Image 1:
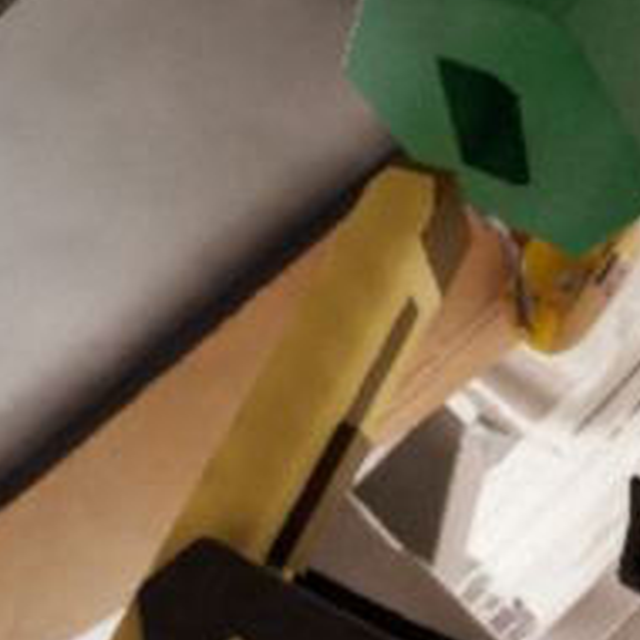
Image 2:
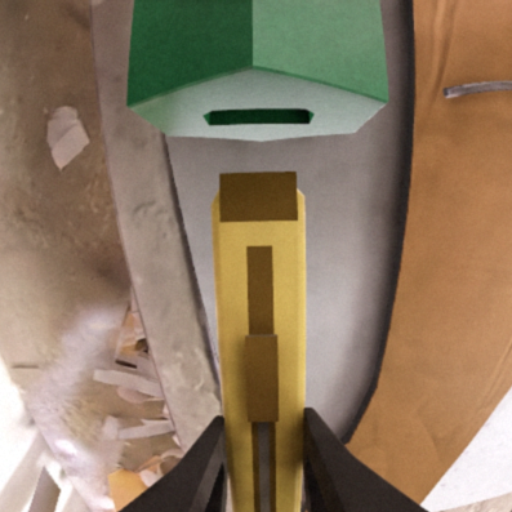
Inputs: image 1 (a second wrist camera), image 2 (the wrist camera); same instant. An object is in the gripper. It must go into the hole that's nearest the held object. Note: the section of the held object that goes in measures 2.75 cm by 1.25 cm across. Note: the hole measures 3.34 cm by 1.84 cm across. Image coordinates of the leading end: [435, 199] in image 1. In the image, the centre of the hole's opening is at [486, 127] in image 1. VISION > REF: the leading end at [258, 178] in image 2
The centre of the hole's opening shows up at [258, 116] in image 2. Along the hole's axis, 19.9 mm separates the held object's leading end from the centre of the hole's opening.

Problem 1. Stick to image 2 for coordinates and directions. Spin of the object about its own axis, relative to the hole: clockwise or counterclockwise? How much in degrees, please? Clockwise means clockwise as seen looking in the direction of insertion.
1° clockwise
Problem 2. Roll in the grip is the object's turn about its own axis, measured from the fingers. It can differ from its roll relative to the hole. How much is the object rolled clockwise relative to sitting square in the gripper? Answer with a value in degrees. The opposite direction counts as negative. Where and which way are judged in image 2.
0
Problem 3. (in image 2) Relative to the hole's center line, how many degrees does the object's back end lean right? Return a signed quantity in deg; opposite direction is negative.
1
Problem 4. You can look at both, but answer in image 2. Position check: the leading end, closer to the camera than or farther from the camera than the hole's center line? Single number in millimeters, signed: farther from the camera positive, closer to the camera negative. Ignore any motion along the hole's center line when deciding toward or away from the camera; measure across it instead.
-1.6
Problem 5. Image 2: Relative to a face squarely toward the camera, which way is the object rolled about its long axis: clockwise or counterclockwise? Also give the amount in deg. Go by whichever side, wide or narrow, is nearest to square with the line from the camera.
0°
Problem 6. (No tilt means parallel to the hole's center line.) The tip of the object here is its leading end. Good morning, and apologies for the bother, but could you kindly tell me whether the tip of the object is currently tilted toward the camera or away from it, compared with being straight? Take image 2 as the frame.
Away
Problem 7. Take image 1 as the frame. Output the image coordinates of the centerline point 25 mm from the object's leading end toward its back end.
[376, 309]
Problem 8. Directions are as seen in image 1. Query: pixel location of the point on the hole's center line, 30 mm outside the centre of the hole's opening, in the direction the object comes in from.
[398, 235]
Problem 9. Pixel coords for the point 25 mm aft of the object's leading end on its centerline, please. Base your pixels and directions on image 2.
[259, 259]
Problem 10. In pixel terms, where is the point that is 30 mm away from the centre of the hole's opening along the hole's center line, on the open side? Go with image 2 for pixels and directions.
[259, 210]
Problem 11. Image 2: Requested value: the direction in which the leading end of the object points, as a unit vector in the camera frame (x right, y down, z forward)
[-0.02, -1.00, -0.08]
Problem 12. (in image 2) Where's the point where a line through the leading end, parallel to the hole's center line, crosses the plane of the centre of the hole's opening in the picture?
[257, 115]
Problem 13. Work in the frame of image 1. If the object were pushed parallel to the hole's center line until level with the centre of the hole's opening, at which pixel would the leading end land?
[492, 128]
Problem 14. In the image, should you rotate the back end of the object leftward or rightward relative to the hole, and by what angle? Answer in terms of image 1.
Leftward, 9°
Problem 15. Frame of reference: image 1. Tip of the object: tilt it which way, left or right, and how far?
9° to the right
